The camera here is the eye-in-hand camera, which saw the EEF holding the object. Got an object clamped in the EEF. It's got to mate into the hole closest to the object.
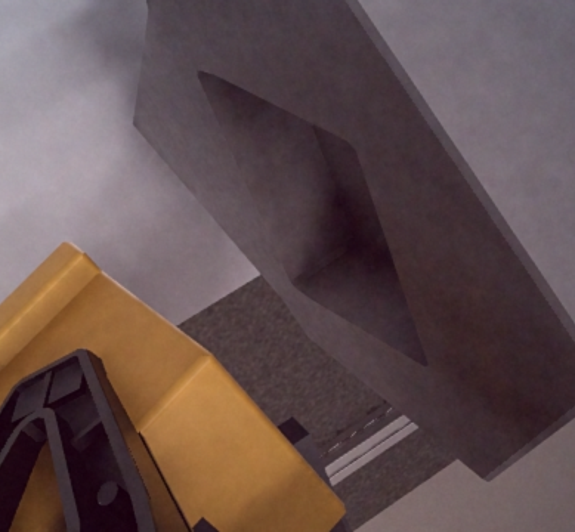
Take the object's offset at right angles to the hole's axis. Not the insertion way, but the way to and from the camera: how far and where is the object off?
1.2 mm too close to the camera

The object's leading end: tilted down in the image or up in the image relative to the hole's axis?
up

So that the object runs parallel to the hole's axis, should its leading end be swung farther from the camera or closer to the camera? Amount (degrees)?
0 deg
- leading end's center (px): (208,374)
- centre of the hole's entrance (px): (309,222)
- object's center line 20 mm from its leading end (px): (126,462)
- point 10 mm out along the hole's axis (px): (264,253)
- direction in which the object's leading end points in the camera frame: [0.70, -0.71, 0.12]
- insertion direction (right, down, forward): [0.83, -0.55, 0.09]
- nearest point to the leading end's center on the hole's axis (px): (168,318)
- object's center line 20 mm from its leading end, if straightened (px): (110,442)
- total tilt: 12 deg
